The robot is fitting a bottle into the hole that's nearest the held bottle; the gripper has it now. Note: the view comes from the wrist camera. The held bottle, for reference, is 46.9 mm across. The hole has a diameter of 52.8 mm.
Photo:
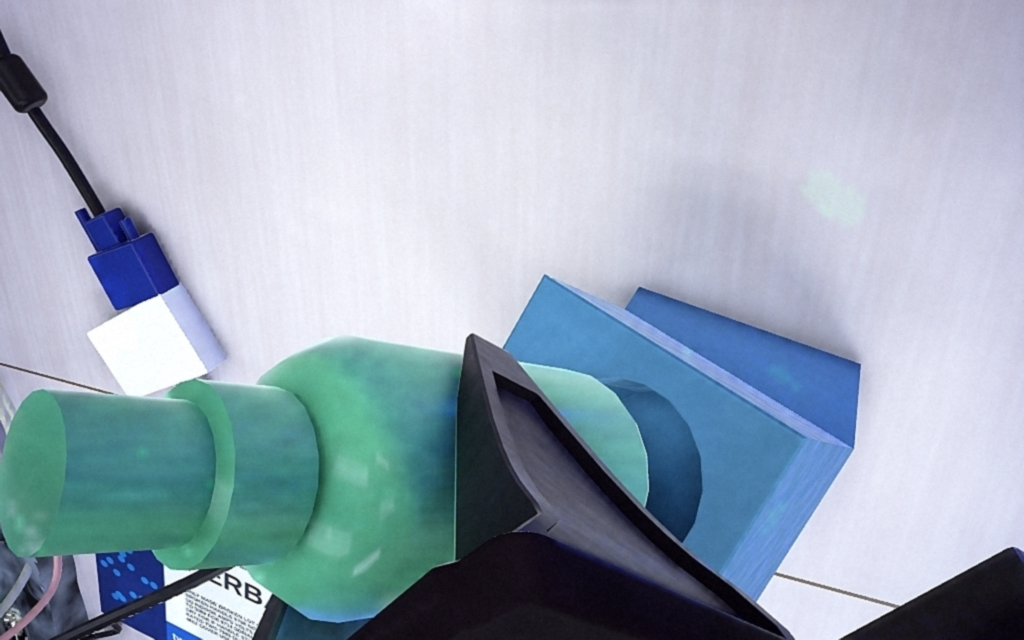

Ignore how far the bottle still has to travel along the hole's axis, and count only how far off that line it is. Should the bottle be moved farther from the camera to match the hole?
Yes
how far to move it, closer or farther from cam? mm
farther, 7.7 mm
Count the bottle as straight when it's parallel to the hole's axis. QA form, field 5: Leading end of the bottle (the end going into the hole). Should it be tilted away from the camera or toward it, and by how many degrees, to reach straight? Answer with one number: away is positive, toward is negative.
9°
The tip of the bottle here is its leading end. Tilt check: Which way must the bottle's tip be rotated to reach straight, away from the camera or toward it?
The tip must be rotated 9° away from the camera.
